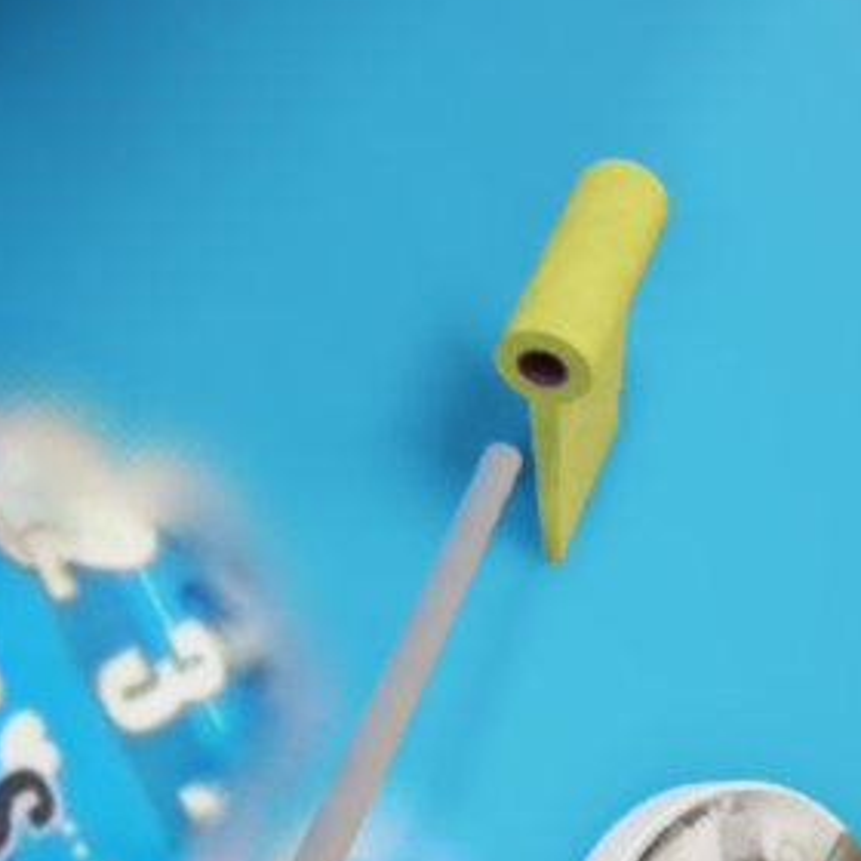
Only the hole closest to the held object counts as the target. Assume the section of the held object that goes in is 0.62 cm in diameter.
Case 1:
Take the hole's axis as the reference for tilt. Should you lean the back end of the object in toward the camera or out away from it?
away
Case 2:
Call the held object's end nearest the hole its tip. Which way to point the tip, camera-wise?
Toward the camera.
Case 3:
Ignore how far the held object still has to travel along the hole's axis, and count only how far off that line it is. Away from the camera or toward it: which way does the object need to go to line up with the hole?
away
